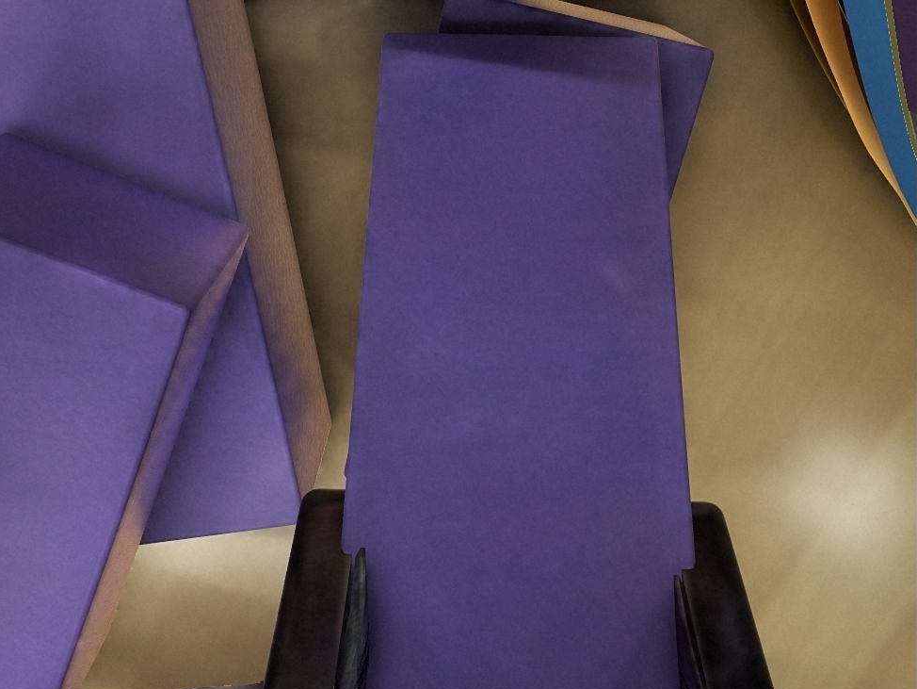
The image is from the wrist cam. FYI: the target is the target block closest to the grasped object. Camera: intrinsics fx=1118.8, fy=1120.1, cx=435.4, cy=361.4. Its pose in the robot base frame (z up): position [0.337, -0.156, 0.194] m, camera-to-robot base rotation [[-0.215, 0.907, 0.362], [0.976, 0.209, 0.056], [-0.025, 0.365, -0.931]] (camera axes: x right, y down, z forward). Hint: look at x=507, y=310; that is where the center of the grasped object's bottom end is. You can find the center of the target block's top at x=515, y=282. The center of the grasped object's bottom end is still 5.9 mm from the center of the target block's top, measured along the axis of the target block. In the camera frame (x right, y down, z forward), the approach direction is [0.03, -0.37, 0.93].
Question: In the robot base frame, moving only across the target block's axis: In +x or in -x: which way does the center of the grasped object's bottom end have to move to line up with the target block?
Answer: -x

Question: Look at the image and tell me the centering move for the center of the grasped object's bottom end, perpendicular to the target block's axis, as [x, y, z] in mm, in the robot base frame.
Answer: [-2.6, 0.7, 0.0]

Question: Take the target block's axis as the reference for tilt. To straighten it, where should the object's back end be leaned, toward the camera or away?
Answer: It should be leaned away from the camera.

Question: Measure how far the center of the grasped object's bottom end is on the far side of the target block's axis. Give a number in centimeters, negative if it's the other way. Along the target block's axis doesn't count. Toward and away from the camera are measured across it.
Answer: +0.22

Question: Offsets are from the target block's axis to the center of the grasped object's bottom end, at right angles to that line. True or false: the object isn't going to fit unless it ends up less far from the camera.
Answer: True

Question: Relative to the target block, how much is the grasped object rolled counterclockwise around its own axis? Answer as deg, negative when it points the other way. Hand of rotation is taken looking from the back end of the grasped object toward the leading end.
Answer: +11

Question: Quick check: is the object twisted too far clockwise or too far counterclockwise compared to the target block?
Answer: counterclockwise

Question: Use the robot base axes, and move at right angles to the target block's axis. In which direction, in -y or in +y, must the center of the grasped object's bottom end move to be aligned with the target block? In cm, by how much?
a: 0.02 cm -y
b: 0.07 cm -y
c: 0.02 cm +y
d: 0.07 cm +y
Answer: d
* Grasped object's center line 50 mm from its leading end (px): x=523, y=433
